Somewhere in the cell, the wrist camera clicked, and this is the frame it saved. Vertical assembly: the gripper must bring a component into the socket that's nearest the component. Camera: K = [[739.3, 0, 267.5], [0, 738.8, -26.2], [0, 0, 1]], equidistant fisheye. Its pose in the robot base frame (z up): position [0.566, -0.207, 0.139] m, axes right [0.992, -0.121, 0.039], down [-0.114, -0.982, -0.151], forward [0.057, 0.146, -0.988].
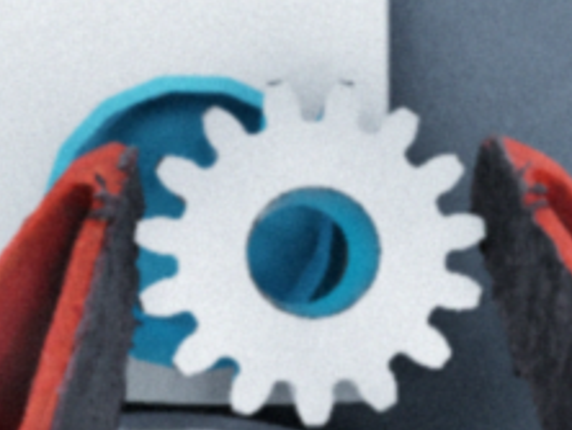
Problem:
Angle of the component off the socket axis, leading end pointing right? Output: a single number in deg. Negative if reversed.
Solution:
0
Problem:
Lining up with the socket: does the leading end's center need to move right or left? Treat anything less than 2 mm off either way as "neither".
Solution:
Left
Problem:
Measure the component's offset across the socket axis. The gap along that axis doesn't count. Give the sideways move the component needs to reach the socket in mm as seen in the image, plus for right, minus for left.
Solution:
-16.1 mm
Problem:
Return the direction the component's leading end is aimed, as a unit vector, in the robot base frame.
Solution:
[-0.02, -0.23, -0.97]
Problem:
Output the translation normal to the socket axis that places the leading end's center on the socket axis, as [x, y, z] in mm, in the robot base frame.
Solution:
[-15.7, 4.2, 0.0]
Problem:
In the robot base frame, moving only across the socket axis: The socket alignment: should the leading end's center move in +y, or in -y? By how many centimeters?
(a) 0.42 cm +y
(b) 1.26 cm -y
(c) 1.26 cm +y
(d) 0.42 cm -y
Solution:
a
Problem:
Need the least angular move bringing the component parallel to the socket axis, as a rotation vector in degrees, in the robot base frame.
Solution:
[14, -1, 0]
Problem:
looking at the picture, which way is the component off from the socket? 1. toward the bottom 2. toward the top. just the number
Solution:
1
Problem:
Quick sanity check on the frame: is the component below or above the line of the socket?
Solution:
Below
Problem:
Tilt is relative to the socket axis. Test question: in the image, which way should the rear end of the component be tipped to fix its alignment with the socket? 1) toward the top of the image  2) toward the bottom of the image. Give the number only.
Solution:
2
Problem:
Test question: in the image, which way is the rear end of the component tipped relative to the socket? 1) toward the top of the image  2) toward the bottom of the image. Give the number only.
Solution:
1
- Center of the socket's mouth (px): (193, 228)
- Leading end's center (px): (298, 254)
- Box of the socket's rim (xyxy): [58, 91, 333, 357]
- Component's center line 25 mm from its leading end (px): (313, 252)
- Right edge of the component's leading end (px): (436, 248)
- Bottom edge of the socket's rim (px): (195, 357)
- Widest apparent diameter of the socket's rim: 276 px
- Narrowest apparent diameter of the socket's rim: 265 px
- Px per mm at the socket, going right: 6.2
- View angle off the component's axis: 4°
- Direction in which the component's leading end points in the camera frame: [-0.03, 0.38, 0.92]
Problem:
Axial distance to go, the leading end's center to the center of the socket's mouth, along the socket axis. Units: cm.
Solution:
Can't tell exactly when looking along the axis: about 0.20 to 1.50 cm. A look from the side would help.
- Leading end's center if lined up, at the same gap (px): (189, 240)
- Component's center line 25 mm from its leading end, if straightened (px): (315, 301)
